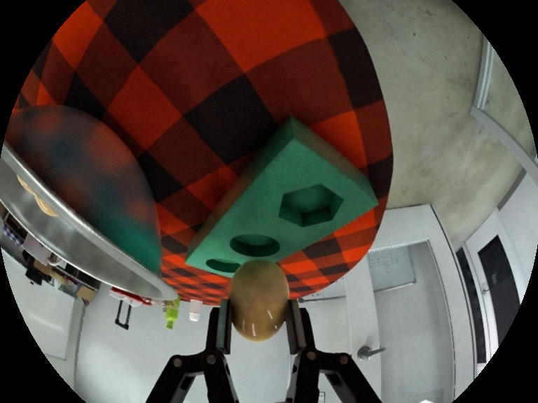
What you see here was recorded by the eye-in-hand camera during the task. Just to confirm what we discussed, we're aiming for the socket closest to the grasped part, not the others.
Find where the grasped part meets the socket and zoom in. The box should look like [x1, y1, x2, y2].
[170, 210, 340, 380]
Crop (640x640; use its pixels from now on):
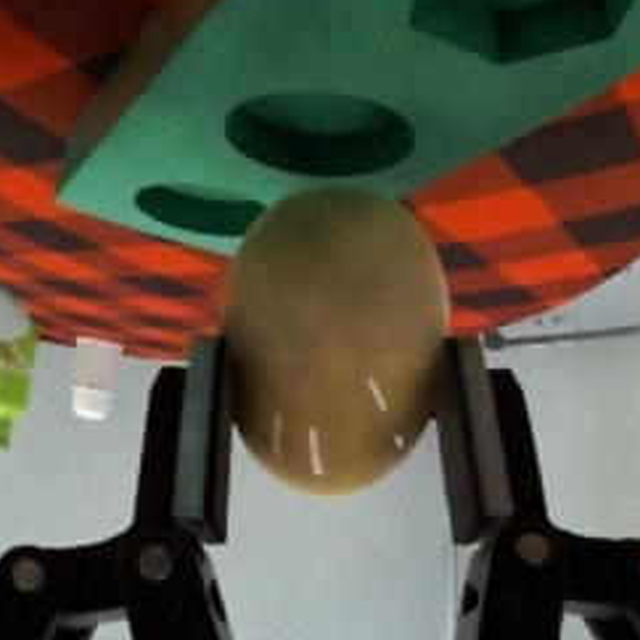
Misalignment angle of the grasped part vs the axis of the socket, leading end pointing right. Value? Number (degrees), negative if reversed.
0.3
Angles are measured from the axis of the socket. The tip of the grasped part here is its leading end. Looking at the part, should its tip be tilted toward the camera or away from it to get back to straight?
away
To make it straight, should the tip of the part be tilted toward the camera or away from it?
The tip should be tilted 19.2° away from the camera.
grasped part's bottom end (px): (344, 182)
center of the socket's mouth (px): (319, 139)
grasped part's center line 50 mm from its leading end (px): (328, 423)
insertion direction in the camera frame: [0.03, -0.76, 0.65]
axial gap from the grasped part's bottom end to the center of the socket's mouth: 10 mm
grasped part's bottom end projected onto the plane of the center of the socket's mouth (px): (346, 140)
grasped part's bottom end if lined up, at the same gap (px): (316, 181)
